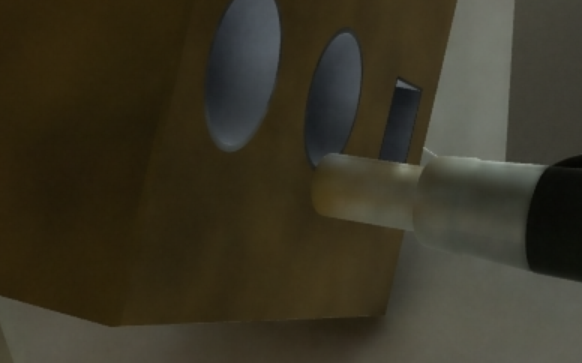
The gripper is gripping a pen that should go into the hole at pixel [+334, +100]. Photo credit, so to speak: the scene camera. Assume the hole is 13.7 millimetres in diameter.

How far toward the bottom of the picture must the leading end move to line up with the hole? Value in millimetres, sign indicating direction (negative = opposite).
-8

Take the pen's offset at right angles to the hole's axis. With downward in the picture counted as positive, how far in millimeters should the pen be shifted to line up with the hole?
-8 mm

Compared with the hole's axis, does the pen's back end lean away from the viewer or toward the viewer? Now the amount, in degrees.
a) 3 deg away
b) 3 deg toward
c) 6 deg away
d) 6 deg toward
d

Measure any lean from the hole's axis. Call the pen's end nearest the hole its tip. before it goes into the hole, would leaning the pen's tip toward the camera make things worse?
no

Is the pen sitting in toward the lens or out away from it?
in

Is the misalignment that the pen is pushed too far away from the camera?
No

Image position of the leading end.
(324,183)

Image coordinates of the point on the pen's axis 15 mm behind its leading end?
(468,207)

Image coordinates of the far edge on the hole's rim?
(356,107)

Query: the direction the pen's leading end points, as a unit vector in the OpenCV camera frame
[-0.89, -0.15, 0.44]

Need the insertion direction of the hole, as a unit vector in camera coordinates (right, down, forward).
[-0.92, -0.21, 0.34]

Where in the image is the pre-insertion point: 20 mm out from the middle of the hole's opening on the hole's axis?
(528,141)

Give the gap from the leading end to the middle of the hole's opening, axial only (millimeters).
2

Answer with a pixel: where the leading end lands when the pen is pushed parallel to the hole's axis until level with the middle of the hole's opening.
(303,178)

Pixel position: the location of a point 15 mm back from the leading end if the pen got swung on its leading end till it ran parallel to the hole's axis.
(472,217)
